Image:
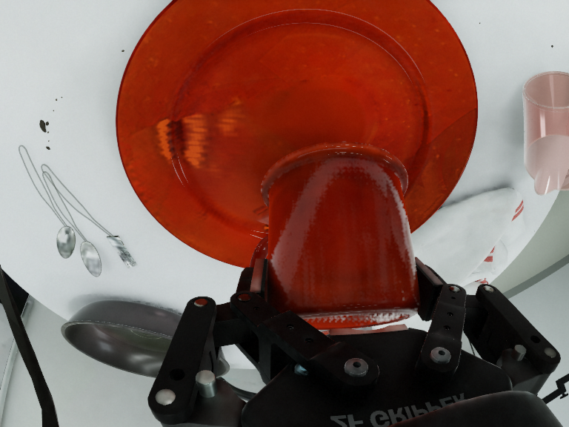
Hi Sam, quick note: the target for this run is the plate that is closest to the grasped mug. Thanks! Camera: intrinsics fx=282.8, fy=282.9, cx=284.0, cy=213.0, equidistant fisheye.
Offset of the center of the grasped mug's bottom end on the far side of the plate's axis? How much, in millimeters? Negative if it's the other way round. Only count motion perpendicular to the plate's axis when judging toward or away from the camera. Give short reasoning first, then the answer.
Leading end at [335, 190], plate at [293, 156]
Gap along the axis ≈ 25.5 mm
Pushed straight in, it lands at [327, 167]
Its miss has a component of 18.8 px further from the camera
Scale that way ≈ 1.21 px/mm
Offset = 18.8 / 1.21 = 15.5 mm
Answer: 15.5
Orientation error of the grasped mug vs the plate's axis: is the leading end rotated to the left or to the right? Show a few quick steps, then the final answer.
Leading end at [335, 190]
50 mm back along its center line: [341, 267]
If it were straight, that would be at [353, 254]
The difference has a component of 14.0 px to the left
At about 1.89 px/mm, that's 14.0 / 1.89 = 7.4 mm
Its rear end leans asin(7.4 / 50) = 9° that way, so its leading end points to the right
Answer: Right
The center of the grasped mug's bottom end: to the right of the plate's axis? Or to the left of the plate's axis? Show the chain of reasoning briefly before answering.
Leading end at [335, 190], plate at [293, 156]
Gap along the axis ≈ 25.5 mm
Pushed straight in, it lands at [327, 167]
Its miss has a component of 30.4 px to the right
Scale that way ≈ 1.47 px/mm
Offset = 30.4 / 1.47 = 20.7 mm
Answer: Right
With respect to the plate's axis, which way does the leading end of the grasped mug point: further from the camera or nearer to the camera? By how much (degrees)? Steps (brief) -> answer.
If it were straight, the grasped mug would be seen about 42° from end-on
It's seen about 57° from end-on
Its rear end leans 57 - 42 = 15° further from the camera, so its leading end points nearer to the camera
Answer: 15° nearer
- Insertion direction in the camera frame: [-0.07, -0.70, 0.71]
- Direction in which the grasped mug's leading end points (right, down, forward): [0.01, -0.88, 0.48]
